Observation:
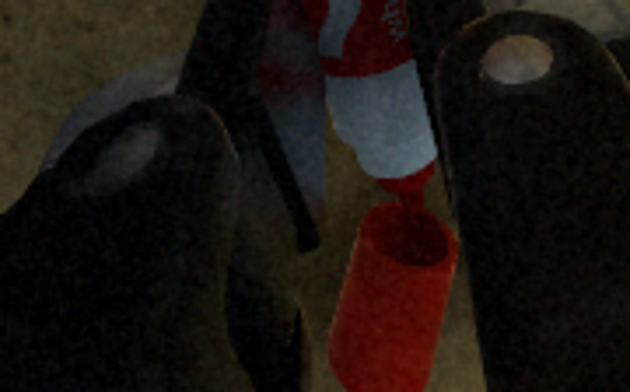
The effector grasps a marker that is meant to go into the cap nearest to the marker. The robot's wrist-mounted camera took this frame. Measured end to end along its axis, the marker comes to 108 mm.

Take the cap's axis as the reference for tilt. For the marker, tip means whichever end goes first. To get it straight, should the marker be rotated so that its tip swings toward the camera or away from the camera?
Toward the camera
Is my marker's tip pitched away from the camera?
Yes.
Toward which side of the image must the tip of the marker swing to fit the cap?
Left
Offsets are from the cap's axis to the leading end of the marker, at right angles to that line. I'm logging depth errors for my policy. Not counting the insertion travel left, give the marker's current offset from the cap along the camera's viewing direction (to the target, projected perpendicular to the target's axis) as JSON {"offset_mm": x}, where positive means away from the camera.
{"offset_mm": -7.1}
